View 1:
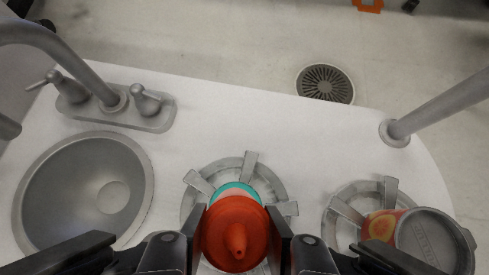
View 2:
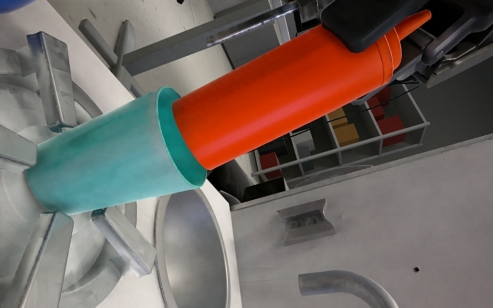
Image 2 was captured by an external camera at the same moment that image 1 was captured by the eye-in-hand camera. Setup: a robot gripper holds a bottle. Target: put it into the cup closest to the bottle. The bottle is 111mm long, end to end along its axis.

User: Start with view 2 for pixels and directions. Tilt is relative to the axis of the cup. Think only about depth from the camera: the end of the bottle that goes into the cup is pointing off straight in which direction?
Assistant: Toward the camera
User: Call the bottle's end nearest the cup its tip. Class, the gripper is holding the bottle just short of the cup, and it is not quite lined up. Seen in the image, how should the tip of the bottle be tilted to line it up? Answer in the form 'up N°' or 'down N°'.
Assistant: up 9°
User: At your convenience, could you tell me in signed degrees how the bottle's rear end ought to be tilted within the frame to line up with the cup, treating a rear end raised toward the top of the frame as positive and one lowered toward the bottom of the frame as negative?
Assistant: -9°
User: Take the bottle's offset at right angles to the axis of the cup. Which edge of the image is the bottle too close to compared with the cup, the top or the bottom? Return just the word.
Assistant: bottom
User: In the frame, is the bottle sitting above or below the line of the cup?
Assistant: Below
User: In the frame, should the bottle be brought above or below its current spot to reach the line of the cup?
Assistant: Above
